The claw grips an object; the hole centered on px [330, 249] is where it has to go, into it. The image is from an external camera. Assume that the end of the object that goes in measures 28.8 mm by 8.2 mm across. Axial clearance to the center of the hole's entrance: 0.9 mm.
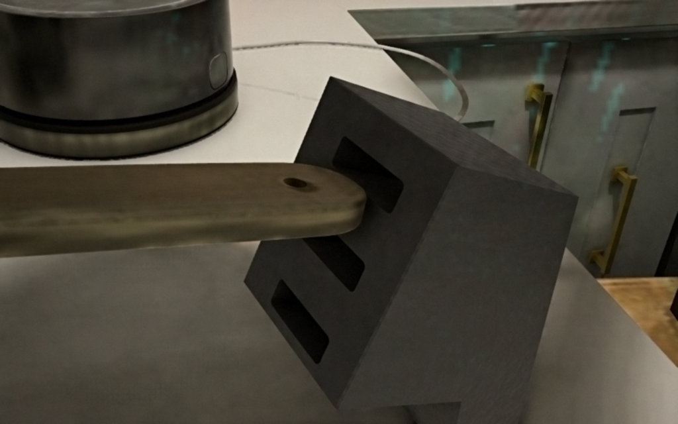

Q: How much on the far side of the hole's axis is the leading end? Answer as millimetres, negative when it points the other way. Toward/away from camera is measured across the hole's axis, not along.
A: -7
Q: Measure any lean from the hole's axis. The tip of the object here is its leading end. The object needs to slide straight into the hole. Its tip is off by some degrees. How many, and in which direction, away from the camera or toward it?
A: 3 degrees, toward the camera.
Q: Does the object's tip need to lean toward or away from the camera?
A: It needs to lean away from the camera.
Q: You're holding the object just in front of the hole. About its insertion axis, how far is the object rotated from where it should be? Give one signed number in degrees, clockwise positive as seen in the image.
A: -4°
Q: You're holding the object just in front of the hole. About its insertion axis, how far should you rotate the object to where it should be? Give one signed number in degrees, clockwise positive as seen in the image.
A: +4°
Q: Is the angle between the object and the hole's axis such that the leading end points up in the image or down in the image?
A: up
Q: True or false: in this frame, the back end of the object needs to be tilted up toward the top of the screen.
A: True
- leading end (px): [353, 195]
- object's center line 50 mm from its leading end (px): [169, 204]
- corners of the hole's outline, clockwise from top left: [311, 208], [366, 265], [352, 294], [299, 235]
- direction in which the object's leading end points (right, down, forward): [0.82, -0.05, 0.57]
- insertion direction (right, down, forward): [0.77, 0.13, 0.63]
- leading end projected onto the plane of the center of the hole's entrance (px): [355, 195]
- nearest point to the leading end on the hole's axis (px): [328, 249]
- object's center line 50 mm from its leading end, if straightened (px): [177, 162]
